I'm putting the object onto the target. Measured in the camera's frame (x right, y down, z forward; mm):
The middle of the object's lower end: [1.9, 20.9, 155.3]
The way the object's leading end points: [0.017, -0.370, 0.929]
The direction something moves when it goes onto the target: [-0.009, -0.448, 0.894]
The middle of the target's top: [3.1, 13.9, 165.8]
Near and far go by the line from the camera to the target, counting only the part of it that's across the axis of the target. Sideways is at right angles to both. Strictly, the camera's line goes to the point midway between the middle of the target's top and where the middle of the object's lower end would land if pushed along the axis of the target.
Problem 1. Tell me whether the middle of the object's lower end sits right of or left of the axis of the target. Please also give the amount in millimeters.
Left, 1 mm
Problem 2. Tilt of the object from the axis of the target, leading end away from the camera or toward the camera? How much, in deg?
Away, 5°
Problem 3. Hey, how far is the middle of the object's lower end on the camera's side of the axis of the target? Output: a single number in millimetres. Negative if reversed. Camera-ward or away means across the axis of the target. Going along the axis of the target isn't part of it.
-1
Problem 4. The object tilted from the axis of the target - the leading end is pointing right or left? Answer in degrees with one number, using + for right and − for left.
1
